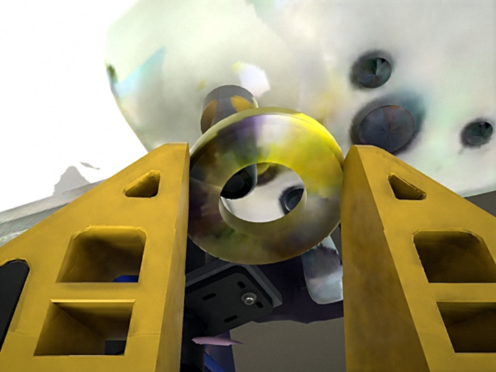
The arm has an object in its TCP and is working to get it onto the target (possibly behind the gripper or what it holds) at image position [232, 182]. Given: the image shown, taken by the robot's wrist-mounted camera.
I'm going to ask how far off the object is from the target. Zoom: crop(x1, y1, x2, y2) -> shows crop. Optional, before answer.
crop(100, 40, 390, 330)
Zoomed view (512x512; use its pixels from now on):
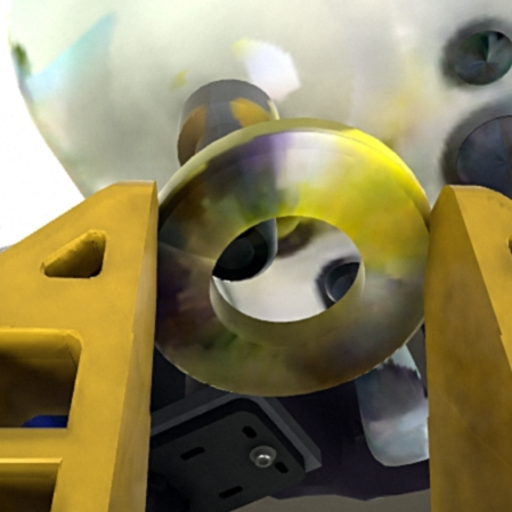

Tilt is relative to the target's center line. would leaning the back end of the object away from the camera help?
yes

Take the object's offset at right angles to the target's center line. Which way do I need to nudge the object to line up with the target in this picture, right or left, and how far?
Left, 5.8 mm

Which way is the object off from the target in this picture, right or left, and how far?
Right, 5.8 mm

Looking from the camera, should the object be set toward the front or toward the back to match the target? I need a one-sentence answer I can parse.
It should be set toward the back.

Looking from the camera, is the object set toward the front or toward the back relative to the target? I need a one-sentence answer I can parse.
It is set toward the front.

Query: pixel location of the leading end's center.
(282, 258)

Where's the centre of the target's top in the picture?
(234, 252)

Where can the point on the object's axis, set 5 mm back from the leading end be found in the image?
(284, 281)

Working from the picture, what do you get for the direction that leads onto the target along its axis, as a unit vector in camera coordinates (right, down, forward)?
[-0.04, -0.61, 0.79]

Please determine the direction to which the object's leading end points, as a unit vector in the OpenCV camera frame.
[-0.04, -0.53, 0.85]

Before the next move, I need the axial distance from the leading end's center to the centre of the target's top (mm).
4.1 mm

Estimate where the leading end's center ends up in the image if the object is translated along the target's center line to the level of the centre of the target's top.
(280, 237)

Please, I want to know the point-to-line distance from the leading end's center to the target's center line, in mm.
6.1 mm
